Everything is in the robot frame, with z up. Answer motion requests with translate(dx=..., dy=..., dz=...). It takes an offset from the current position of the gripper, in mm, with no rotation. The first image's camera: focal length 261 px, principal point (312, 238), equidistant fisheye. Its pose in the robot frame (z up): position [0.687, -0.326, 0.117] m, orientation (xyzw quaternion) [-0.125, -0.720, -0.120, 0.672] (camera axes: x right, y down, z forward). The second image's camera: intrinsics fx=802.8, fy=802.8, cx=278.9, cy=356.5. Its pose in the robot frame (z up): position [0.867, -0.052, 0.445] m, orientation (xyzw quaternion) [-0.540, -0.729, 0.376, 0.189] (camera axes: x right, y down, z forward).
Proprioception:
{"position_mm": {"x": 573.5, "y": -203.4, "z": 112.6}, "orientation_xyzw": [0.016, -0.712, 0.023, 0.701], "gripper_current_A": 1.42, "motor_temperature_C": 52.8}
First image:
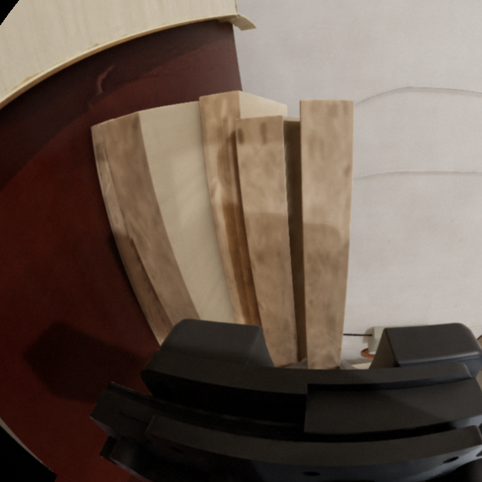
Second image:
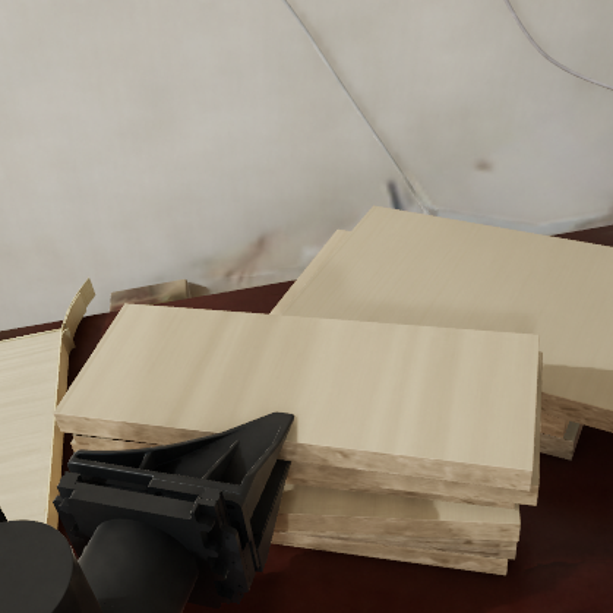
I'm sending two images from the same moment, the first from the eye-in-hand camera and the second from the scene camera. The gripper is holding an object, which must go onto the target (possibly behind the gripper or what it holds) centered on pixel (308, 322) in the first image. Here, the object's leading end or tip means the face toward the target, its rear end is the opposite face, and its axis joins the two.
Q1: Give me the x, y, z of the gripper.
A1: {"x": 573.5, "y": -203.4, "z": 112.6}
